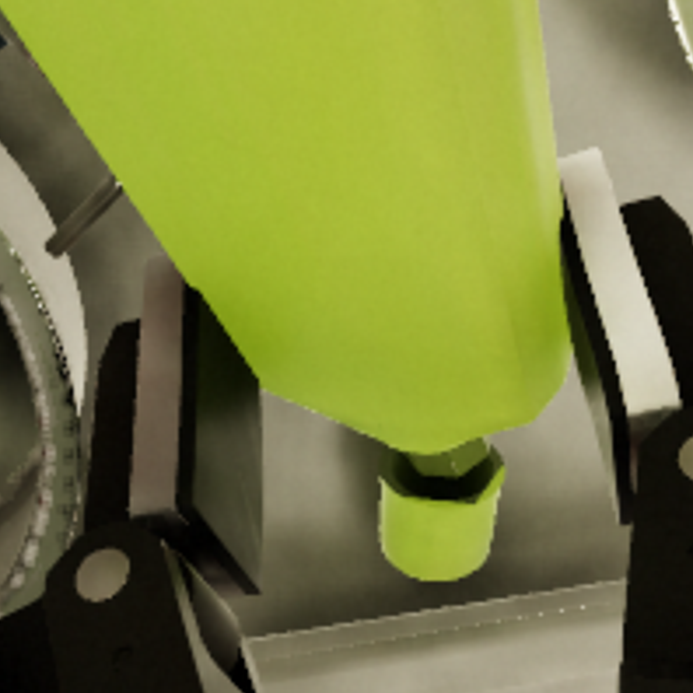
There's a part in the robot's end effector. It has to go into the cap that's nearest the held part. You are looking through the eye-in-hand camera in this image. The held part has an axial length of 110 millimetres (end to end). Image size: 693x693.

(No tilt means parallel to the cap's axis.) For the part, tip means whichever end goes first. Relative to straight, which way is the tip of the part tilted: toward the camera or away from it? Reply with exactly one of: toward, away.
away

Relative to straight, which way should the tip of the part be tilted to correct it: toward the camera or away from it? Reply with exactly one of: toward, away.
toward

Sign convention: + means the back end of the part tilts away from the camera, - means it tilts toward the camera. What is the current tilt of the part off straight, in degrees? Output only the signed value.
-26.3

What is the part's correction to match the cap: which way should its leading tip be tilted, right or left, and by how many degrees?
Left, 12.2 degrees

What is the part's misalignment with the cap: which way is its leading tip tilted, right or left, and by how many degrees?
Right, 12.2 degrees
